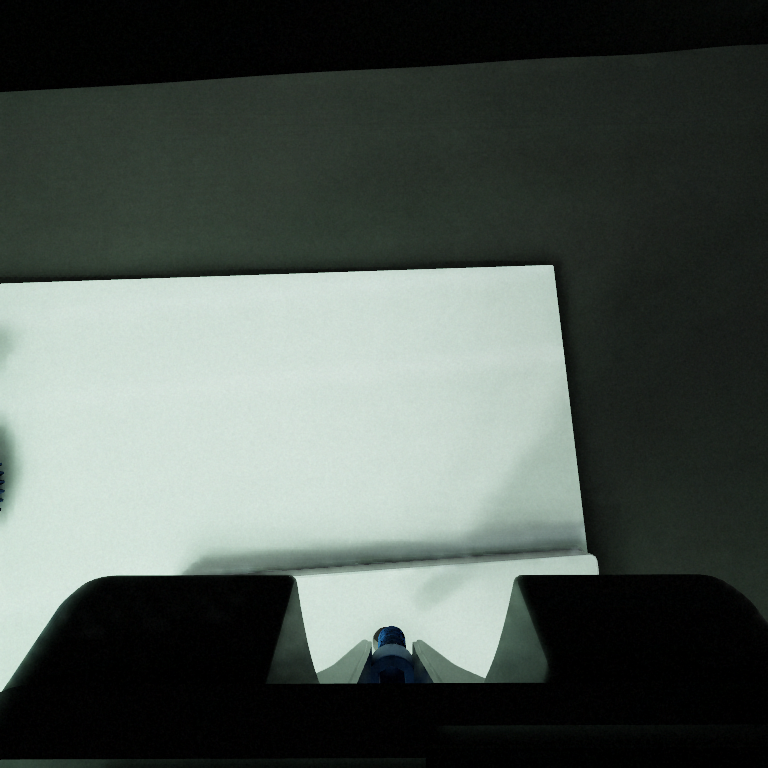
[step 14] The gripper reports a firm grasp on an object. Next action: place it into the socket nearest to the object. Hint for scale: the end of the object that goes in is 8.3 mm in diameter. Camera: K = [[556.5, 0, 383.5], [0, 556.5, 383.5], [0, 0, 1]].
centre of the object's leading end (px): [391, 639]
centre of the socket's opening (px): [386, 641]
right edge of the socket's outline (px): [400, 640]
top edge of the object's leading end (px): [391, 624]
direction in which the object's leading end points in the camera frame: [0.02, 0.09, 1.00]
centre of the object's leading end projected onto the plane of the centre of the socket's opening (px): [388, 626]
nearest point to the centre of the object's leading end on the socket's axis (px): [390, 655]
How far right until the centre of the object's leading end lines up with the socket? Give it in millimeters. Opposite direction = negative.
-0.5
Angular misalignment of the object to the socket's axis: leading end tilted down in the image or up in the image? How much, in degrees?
up, 5 deg
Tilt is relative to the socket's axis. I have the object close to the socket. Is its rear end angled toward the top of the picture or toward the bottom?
Bottom
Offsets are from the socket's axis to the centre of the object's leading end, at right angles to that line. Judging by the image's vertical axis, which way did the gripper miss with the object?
Up
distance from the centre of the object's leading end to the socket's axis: 4.7 mm
